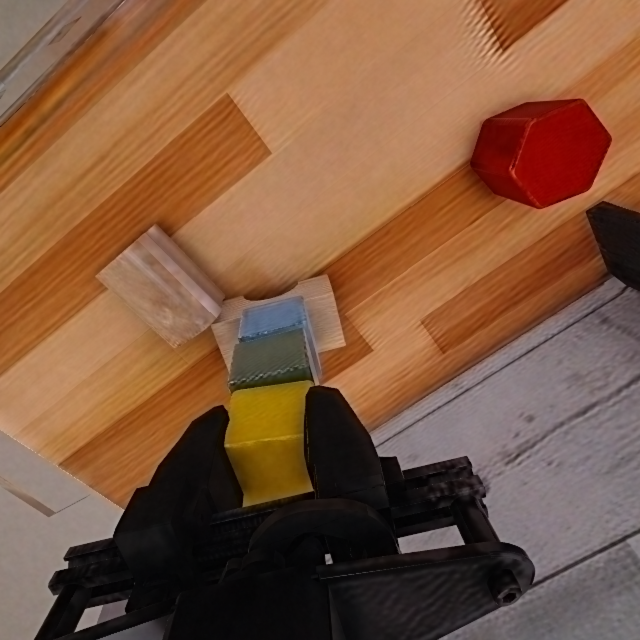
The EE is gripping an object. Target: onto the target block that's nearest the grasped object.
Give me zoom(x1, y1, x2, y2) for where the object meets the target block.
zoom(150, 310, 370, 530)
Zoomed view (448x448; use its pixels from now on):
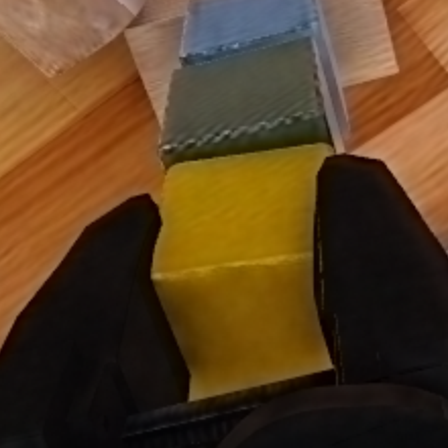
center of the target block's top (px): [262, 197]
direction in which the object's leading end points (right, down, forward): [-0.07, -0.42, 0.91]
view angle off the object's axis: 37.5°
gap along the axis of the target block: 1 mm
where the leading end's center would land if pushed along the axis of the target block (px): [262, 214]
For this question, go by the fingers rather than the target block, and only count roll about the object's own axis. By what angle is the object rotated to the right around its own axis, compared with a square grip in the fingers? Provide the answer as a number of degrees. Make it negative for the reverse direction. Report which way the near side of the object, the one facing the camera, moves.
6.3
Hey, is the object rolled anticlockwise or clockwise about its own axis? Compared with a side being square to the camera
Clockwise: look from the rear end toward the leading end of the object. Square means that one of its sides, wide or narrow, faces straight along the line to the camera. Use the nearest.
anticlockwise
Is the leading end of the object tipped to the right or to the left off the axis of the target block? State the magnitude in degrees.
right, 1.5°
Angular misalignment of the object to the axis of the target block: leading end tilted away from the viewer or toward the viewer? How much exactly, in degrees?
away, 0.6°
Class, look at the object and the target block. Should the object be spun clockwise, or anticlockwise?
anticlockwise
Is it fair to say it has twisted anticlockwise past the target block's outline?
No
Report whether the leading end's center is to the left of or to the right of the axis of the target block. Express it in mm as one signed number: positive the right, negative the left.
0
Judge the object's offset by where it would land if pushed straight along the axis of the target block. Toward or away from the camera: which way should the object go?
Toward the camera
